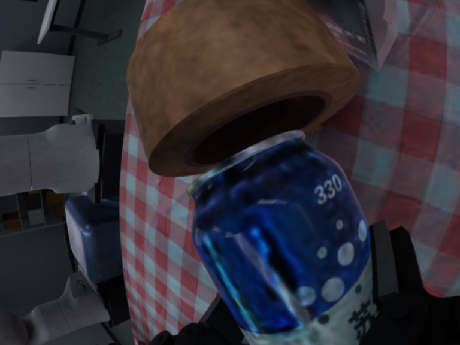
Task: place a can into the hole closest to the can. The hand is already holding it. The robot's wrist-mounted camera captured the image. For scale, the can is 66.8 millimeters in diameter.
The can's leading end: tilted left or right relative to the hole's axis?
Left
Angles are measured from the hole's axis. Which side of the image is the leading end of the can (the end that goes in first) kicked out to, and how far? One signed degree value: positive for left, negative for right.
5°
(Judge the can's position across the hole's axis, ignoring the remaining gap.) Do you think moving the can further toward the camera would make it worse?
Yes
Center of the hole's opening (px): [260, 134]
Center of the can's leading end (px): [245, 163]
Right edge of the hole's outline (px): [323, 108]
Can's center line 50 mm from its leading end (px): [298, 268]
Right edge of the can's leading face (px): [302, 133]
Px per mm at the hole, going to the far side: 0.5
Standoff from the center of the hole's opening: 12 mm
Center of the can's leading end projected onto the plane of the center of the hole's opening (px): [234, 137]
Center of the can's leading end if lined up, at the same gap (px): [270, 157]
